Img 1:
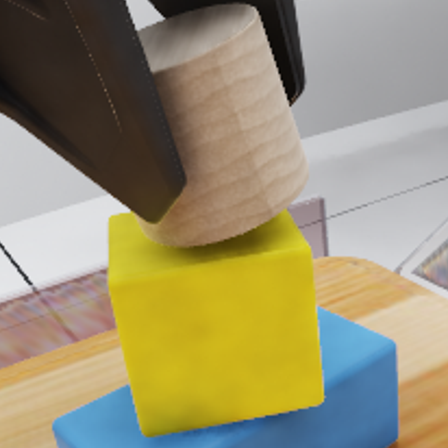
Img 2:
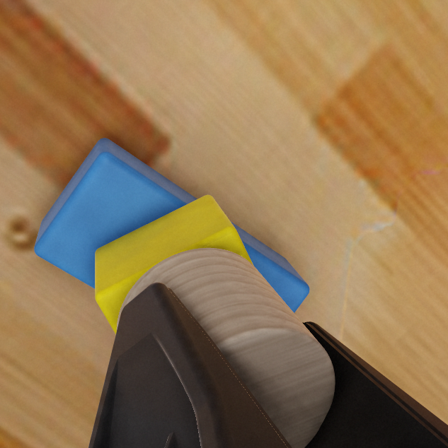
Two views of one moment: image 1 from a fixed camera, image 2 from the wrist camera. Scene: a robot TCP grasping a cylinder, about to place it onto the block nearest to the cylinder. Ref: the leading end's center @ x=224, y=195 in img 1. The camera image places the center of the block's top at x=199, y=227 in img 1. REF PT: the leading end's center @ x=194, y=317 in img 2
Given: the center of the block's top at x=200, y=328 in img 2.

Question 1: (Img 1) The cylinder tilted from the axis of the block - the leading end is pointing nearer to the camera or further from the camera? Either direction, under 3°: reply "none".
Further

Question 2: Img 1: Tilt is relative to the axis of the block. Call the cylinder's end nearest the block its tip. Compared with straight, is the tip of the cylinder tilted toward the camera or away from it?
The tip is tilted 6° away from the camera.

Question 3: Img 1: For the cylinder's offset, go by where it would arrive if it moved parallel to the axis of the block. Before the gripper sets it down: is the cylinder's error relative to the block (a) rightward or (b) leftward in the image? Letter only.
a

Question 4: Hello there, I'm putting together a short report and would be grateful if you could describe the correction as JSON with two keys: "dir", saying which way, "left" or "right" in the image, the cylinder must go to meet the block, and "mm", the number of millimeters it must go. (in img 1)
{"dir": "left", "mm": 5.0}

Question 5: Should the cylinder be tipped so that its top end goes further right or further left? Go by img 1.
right
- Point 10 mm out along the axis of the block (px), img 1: x=191, y=173
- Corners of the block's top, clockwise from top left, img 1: x=106, y=213, x=275, y=185, x=313, y=245, x=106, y=282
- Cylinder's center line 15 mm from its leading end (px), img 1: x=194, y=118
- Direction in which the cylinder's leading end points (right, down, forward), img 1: [0.30, 0.80, 0.51]
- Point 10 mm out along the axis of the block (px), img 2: x=207, y=349
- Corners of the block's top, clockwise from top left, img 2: x=91, y=297, x=235, y=225, x=298, y=356, x=167, y=425
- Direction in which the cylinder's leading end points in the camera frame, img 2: [-0.41, -0.40, 0.82]
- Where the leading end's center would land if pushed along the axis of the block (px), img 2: x=191, y=307
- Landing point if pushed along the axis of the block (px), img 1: x=228, y=223

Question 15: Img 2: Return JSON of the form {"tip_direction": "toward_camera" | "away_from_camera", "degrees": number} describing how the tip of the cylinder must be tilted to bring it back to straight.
{"tip_direction": "away_from_camera", "degrees": 12}

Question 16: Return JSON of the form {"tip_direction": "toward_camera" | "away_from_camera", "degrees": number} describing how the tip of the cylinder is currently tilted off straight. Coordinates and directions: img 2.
{"tip_direction": "toward_camera", "degrees": 12}
